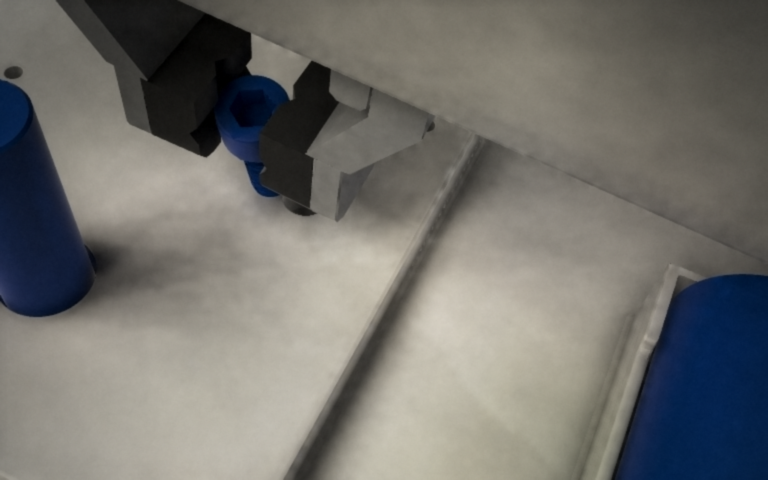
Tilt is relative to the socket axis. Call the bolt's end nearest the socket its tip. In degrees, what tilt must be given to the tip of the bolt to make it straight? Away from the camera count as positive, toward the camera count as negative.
-15°
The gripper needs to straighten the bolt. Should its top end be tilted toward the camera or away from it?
away
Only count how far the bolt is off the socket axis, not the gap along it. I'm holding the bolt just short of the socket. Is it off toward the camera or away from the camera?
It's off away from the camera.
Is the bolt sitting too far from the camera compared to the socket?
Yes
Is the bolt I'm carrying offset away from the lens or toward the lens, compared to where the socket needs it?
It's offset away from the lens.
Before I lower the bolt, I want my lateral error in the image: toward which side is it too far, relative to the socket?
The left.
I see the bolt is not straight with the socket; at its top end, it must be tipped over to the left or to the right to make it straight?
It must be tipped to the right.
